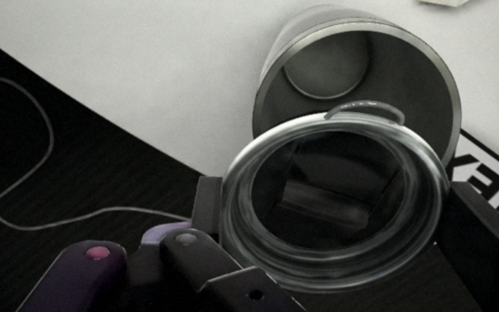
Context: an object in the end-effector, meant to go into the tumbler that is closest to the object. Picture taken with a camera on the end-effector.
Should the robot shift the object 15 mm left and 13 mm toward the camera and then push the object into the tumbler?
Not yet. That move goes the wrong way. Tilt the object's back end 16° toward the camera, pivoting on its leading end. Move the object 15 mm right and 13 mm toward the camera. Then slide it straight in.
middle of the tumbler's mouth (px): (354, 125)
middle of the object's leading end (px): (326, 191)
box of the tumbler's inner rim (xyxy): [260, 30, 452, 210]
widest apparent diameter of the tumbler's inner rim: 194 px
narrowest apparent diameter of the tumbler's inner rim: 178 px
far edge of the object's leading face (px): (348, 258)
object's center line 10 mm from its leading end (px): (331, 212)
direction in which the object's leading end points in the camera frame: [0.02, -0.54, 0.84]
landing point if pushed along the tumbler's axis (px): (322, 170)
